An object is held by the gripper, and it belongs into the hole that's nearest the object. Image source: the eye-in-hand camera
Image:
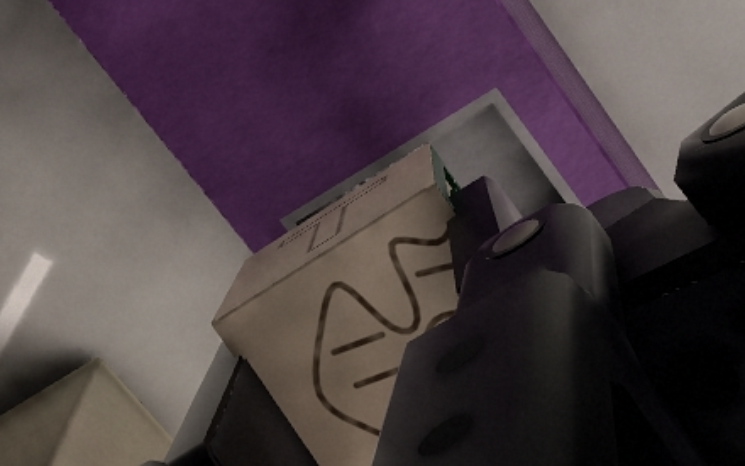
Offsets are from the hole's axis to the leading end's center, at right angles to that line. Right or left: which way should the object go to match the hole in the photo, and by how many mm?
Right, 8.3 mm
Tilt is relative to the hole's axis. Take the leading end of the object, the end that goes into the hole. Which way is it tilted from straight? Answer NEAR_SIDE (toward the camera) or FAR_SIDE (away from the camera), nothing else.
FAR_SIDE
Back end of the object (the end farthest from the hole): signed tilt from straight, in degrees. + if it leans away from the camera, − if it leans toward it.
-14°
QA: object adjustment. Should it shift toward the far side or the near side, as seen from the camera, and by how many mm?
Far side, 3.6 mm
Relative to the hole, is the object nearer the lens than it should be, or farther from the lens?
Nearer
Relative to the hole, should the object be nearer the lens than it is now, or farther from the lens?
Farther
